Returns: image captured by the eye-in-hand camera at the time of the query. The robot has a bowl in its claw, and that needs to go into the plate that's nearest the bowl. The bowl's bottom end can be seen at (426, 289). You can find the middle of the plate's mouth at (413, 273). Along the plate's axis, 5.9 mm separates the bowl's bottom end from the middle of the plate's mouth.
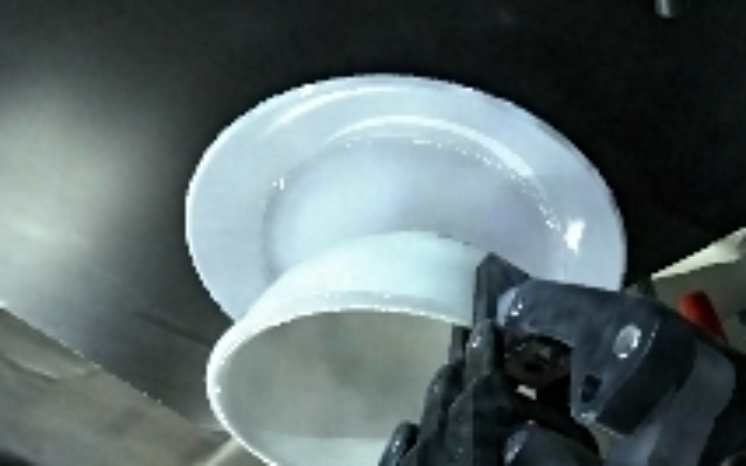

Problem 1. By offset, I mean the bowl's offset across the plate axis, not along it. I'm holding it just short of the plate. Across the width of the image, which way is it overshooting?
To the right.
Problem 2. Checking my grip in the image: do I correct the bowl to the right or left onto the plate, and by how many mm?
Left, 7 mm
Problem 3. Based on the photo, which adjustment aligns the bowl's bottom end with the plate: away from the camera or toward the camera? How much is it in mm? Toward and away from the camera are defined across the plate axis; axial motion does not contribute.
Hard to tell from this view: probably between 7 mm toward and 3 mm away. I'd look again from closer, or from another side.
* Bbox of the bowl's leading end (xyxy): [343, 229, 507, 340]
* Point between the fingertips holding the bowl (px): (499, 285)
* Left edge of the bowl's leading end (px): (343, 275)
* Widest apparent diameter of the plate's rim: 417 px
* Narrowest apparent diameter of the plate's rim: 292 px
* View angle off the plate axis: 46°
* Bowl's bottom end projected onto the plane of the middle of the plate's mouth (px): (427, 280)
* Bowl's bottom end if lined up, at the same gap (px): (411, 283)
